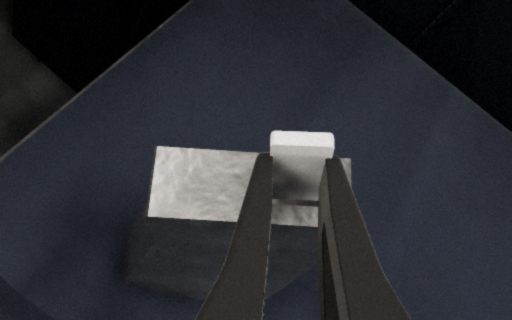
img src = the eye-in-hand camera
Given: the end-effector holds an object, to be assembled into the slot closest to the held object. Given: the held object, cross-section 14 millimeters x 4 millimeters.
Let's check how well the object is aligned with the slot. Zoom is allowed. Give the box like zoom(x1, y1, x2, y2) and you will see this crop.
zoom(250, 130, 380, 260)
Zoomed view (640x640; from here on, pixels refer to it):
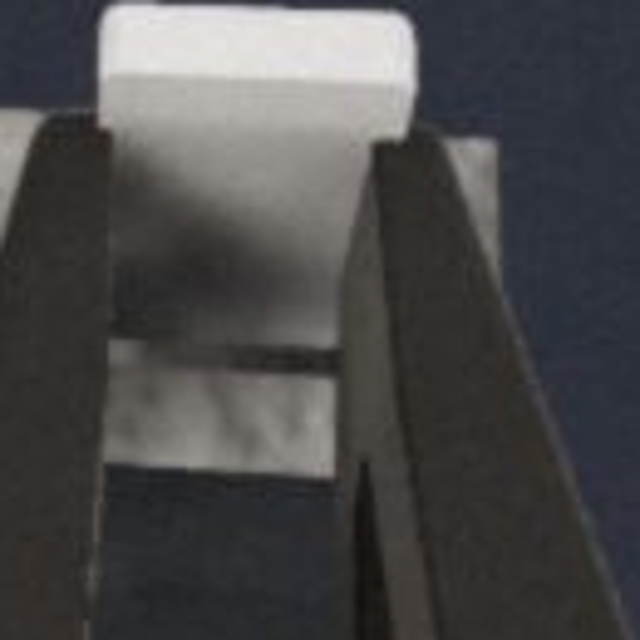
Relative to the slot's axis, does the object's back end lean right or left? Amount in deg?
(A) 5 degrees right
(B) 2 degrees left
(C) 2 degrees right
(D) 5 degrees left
D
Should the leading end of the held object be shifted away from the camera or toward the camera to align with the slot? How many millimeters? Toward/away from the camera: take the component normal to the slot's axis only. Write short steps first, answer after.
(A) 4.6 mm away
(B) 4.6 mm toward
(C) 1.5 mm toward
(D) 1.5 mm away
Leading end at x=221, y=309, slot at x=207, y=293
Gap along the axis ≈ 2.1 mm
Pushed straight in, it lands at x=217, y=322
Its miss has a component of 24.9 px toward the camera
Scale that way ≈ 17.11 px/mm
Offset = 24.9 / 17.11 = 1.5 mm
Answer: D
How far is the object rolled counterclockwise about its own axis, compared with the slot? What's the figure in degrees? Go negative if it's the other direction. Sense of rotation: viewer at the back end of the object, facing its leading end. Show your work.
Across its leading end, its midline runs from x=91, y=304 to x=352, y=314
Matched to the slot, that would run from x=91, y=304 to x=352, y=314
So it's rolled about 0°
Answer: 0
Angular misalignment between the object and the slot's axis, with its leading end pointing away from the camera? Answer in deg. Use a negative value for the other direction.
-4
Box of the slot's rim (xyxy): [31, 207, 379, 380]
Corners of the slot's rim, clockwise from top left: x=39, y=207, x=378, y=228, x=379, y=380, x=31, y=359
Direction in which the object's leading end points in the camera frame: [0.00, 0.48, 0.88]
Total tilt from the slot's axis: 6 degrees
